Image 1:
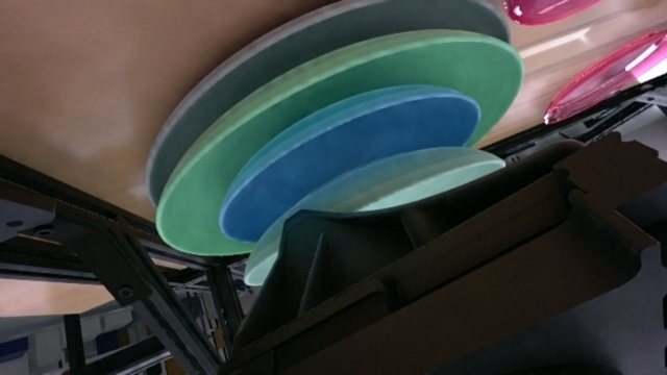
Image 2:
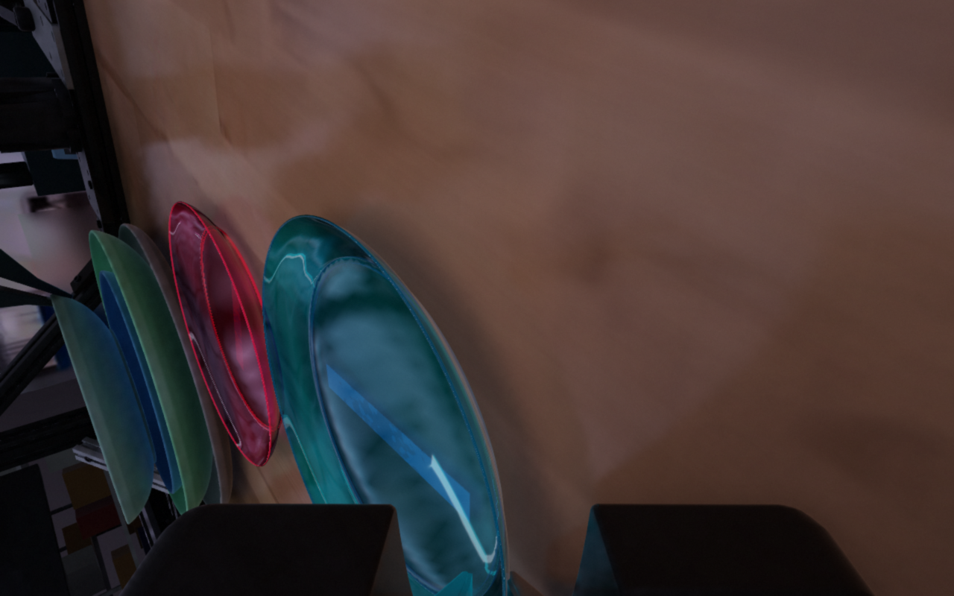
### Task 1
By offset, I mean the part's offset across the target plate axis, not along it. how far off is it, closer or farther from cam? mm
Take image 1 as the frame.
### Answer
farther, 12 mm
